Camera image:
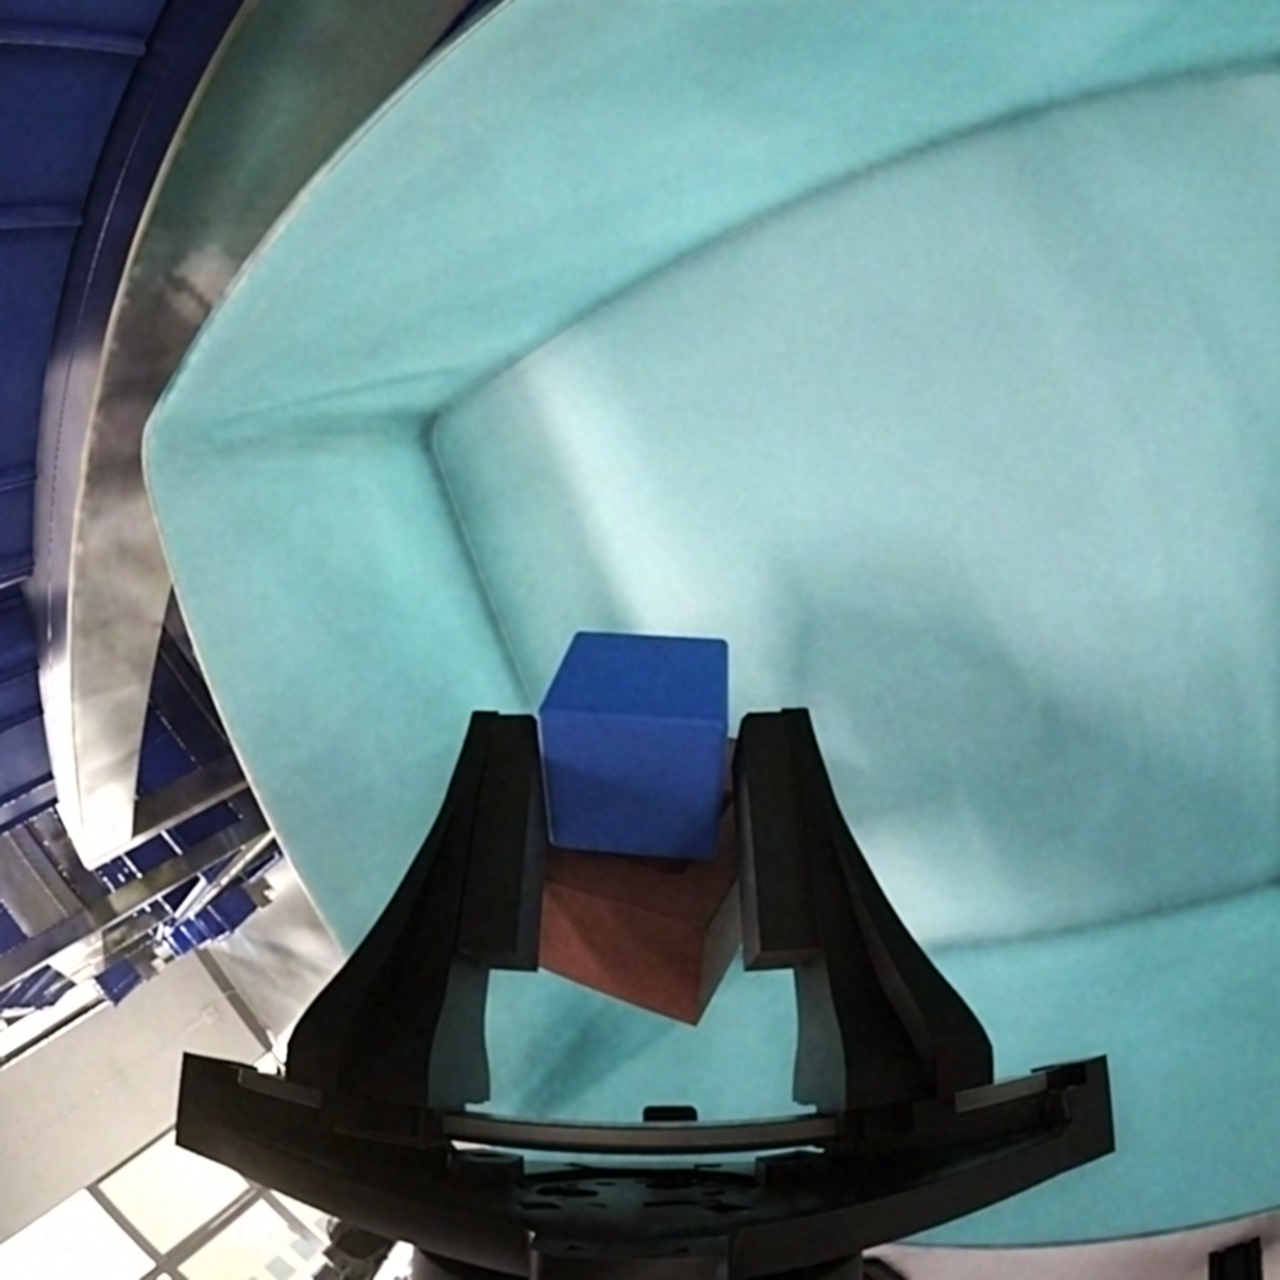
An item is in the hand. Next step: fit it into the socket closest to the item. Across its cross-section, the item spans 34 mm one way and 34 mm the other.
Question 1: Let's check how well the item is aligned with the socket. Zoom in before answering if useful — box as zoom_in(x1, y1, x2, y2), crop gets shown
zoom_in(420, 620, 840, 1040)
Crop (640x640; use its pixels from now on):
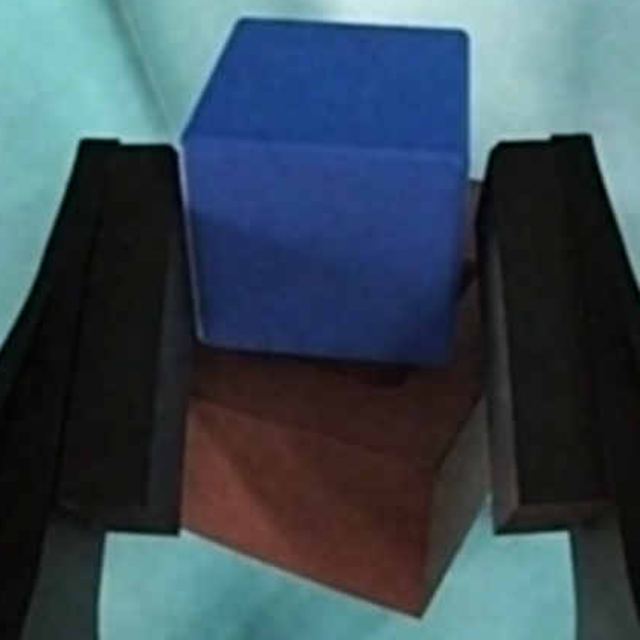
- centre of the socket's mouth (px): (336, 292)
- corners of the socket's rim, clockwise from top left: (172, 320), (289, 216), (485, 263), (397, 391)
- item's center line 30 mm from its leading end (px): (337, 102)
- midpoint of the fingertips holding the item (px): (336, 132)
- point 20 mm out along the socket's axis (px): (336, 182)
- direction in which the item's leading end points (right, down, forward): [0.00, 0.90, 0.44]
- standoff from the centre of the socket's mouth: 9 mm
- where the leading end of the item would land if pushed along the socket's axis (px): (337, 330)
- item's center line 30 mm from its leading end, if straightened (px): (338, 88)
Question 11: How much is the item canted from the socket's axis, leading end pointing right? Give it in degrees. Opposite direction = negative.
+0.1
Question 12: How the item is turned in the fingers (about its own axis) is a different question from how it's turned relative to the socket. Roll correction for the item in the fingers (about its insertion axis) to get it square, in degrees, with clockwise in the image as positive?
-6.1°
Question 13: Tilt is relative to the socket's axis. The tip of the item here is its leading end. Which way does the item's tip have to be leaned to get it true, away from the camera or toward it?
Toward
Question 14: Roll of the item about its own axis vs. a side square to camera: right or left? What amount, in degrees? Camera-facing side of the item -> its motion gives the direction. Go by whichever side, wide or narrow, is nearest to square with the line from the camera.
left, 6.7°
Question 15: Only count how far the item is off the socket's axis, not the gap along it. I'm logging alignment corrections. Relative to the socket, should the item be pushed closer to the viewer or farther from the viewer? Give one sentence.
It should be pushed farther from the viewer.
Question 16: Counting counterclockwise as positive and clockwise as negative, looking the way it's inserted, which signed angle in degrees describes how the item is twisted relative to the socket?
19.5°
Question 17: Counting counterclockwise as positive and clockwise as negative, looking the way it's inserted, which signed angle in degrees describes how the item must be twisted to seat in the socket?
-19.5°
